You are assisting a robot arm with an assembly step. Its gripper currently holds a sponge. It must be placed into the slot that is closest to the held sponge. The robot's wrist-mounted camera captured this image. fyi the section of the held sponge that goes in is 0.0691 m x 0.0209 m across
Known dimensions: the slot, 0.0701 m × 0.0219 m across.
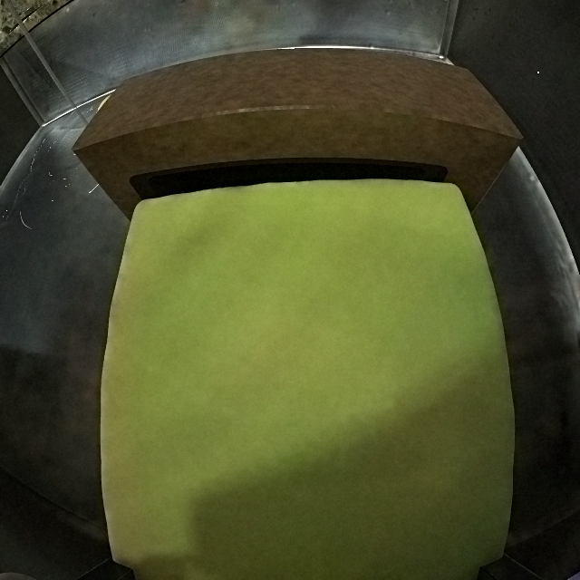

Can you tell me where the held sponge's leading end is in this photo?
[297, 208]
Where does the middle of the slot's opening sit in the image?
[285, 194]
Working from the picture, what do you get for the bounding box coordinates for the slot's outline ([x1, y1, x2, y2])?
[145, 169, 429, 225]
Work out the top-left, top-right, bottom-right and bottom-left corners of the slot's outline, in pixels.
[145, 177], [429, 169], [405, 221], [175, 225]
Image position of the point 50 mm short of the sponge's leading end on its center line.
[304, 460]
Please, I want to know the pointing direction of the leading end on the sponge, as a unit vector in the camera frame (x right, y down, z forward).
[-0.02, -0.93, 0.37]
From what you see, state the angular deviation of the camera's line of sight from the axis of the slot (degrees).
49 degrees
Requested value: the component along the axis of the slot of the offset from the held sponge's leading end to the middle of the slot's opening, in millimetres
9.8 mm
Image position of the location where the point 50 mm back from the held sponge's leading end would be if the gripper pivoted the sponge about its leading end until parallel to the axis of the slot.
[293, 461]
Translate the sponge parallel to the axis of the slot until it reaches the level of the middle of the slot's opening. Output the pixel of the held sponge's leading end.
[297, 176]
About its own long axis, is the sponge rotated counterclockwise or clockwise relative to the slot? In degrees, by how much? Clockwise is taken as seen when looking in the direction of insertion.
Counterclockwise, 1 degree
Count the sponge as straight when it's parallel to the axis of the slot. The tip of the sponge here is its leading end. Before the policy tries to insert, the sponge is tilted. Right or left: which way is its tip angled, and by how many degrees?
Left, 2 degrees
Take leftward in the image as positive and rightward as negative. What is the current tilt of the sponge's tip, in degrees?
2°
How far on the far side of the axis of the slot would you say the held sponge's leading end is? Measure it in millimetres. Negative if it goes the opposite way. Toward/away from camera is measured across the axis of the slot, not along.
-6.6
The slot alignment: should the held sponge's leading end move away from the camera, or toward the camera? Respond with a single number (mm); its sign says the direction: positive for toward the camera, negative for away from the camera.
-6.6
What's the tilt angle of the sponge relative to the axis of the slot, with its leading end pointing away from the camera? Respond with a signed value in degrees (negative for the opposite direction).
0
